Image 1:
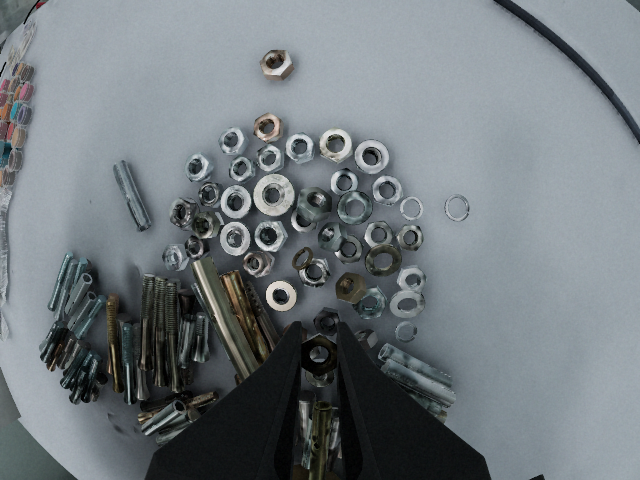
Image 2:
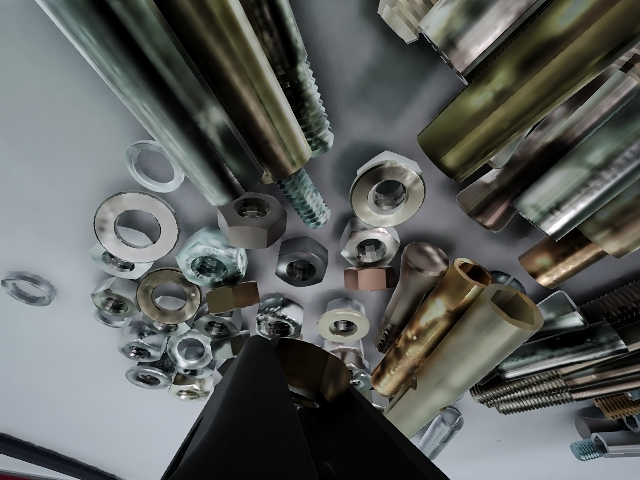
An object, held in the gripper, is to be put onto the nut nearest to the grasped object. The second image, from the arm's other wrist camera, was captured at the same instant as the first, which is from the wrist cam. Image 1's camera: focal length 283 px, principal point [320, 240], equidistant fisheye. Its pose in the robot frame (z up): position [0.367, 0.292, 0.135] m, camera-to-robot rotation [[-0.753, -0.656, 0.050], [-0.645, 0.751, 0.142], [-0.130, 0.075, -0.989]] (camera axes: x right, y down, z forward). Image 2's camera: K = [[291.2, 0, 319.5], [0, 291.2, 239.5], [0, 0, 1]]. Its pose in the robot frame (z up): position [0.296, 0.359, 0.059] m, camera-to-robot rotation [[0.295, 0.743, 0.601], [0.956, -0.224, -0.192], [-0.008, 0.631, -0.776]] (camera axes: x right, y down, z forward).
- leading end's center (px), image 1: [318, 353]
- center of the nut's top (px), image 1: [327, 323]
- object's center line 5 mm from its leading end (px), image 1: [319, 355]
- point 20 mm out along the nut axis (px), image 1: [322, 340]
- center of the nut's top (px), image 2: [300, 270]
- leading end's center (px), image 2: [307, 355]
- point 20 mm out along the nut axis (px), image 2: [295, 341]
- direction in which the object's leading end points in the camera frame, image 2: [0.29, -0.73, 0.62]
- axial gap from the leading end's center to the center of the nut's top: 24 mm
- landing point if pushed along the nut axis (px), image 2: [311, 263]
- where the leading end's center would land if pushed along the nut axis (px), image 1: [325, 330]
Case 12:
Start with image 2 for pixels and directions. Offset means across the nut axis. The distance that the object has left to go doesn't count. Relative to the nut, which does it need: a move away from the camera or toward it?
away
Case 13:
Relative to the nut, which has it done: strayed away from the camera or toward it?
toward
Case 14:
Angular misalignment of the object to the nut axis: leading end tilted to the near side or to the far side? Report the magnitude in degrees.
12.0° to the near side
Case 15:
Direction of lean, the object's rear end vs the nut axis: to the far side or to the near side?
far side
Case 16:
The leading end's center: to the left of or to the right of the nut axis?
right
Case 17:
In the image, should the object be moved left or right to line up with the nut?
Left
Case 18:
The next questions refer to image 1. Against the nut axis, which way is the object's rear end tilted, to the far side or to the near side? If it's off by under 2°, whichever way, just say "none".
near side
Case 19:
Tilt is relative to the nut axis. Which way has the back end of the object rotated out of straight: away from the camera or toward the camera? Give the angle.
Toward the camera, 19.3°
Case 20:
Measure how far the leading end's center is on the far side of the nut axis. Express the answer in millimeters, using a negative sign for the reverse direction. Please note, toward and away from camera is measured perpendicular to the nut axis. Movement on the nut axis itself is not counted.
4
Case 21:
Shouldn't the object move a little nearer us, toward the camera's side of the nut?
Yes
